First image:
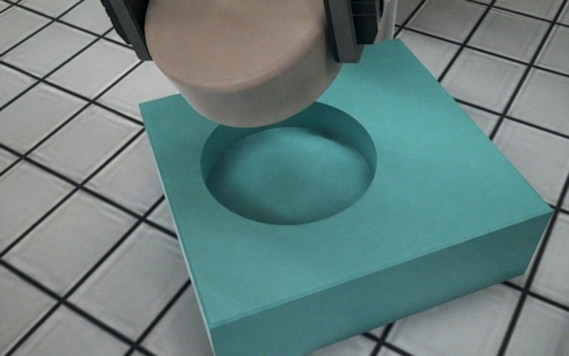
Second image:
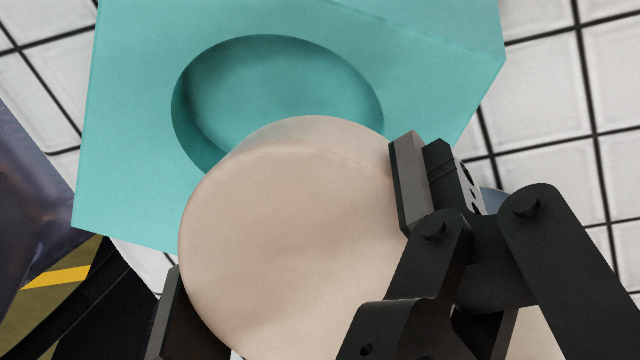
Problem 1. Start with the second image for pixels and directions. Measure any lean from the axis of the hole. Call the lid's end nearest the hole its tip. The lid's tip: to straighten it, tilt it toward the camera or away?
Toward, by 22°.
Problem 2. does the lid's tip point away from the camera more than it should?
yes
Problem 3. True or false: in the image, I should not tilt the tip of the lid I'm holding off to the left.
False
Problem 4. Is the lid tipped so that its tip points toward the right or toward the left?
Its tip points toward the right.
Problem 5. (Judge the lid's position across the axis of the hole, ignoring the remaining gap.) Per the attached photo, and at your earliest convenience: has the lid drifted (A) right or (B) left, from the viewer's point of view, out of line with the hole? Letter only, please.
A
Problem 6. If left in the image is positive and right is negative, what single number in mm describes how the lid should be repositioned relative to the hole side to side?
+17 mm
